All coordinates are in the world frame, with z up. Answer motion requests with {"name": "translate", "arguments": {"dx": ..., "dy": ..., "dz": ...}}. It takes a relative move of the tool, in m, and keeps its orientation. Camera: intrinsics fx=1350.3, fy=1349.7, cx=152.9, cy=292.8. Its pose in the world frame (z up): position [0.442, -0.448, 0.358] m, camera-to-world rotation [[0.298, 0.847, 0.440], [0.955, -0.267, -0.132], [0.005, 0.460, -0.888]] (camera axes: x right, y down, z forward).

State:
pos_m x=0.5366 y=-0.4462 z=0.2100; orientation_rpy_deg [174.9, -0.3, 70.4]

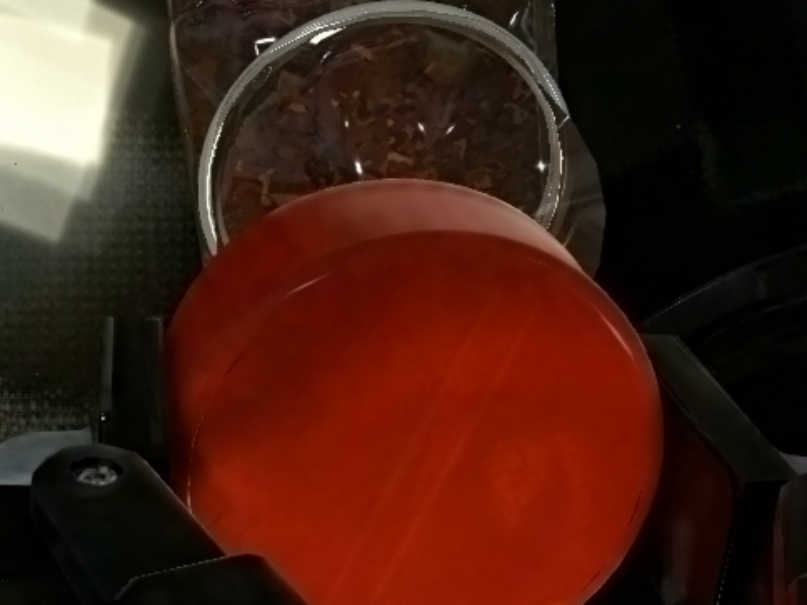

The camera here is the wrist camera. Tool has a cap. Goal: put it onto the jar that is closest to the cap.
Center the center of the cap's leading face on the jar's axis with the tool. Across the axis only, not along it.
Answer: {"name": "translate", "arguments": {"dx": -0.0102, "dy": 0.0091, "dz": 0.0000}}
